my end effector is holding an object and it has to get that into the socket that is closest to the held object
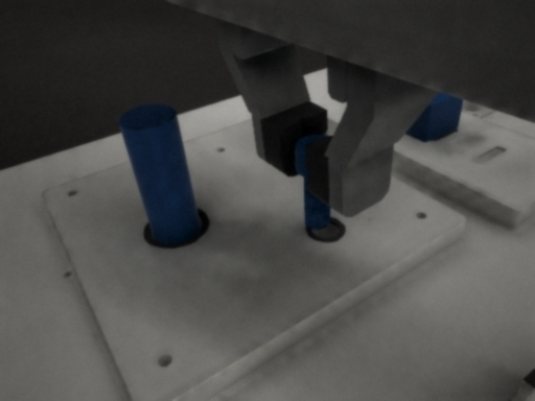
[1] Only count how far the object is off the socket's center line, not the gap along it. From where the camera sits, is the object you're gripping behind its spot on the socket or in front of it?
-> Behind

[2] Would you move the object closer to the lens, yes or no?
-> Yes

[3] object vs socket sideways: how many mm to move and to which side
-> 2.6 mm, right
